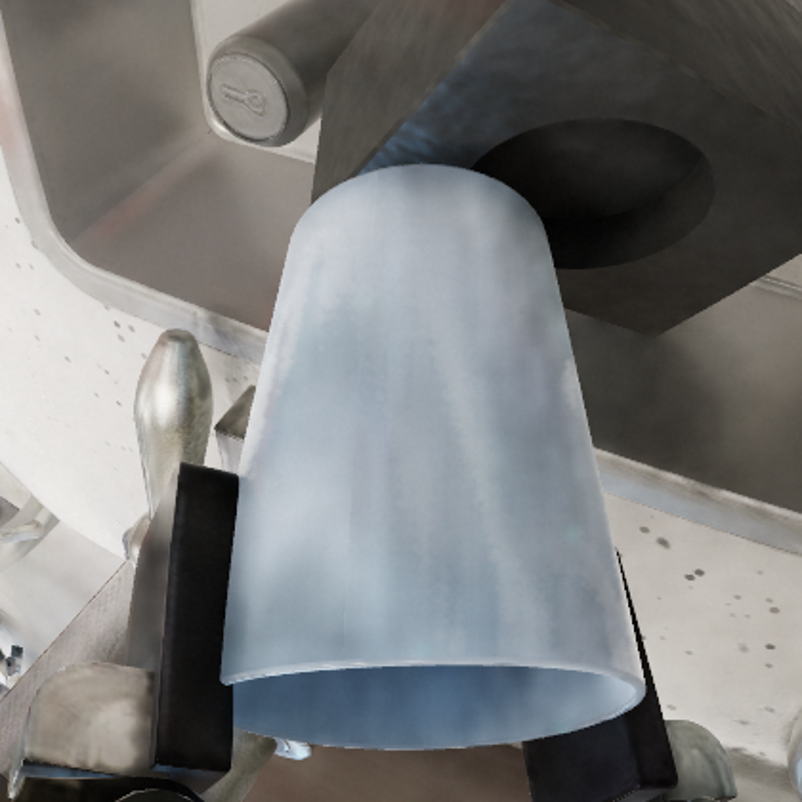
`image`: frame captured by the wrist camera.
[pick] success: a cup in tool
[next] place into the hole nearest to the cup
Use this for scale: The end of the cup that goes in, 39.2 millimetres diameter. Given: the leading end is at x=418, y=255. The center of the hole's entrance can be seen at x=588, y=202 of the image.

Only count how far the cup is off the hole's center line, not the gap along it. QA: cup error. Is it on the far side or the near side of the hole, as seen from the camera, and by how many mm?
Near side, 6.5 mm
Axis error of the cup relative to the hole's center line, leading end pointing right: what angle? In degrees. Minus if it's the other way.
-5
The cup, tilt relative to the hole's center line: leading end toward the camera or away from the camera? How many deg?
10° away
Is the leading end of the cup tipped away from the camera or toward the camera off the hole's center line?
away
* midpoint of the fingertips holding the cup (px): x=390, y=520
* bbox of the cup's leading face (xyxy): [288, 159, 546, 332]
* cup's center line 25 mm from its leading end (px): x=424, y=402
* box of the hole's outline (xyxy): [458, 118, 716, 269]
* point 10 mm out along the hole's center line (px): x=592, y=256
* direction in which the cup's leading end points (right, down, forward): [-0.01, -0.74, 0.67]
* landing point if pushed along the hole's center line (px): x=421, y=182
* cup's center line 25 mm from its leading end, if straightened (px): x=411, y=416
